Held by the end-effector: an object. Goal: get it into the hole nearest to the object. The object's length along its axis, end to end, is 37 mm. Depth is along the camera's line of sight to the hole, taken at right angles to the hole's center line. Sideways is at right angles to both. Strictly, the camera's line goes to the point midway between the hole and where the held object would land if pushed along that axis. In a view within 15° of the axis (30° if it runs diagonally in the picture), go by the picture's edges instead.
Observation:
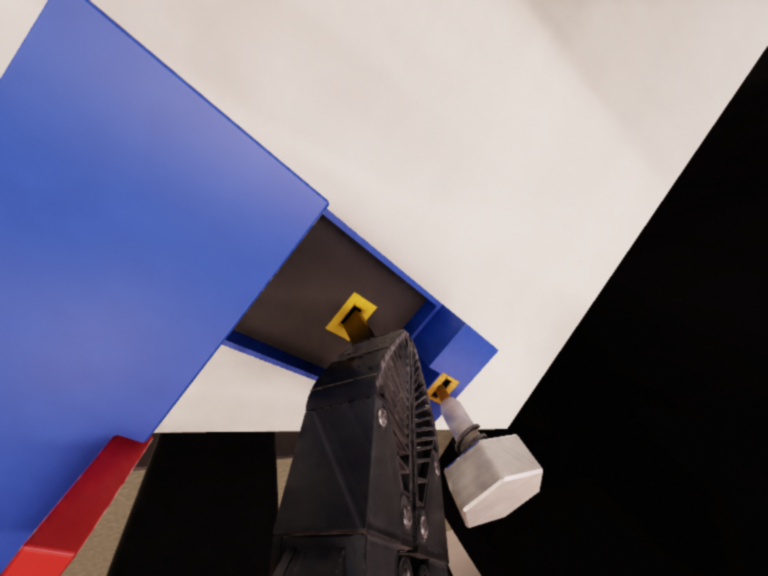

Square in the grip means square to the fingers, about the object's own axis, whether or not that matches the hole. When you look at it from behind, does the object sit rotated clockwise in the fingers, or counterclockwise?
counterclockwise
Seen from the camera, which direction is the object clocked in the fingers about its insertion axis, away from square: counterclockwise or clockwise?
counterclockwise
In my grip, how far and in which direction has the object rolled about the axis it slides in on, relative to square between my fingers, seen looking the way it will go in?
14° counterclockwise
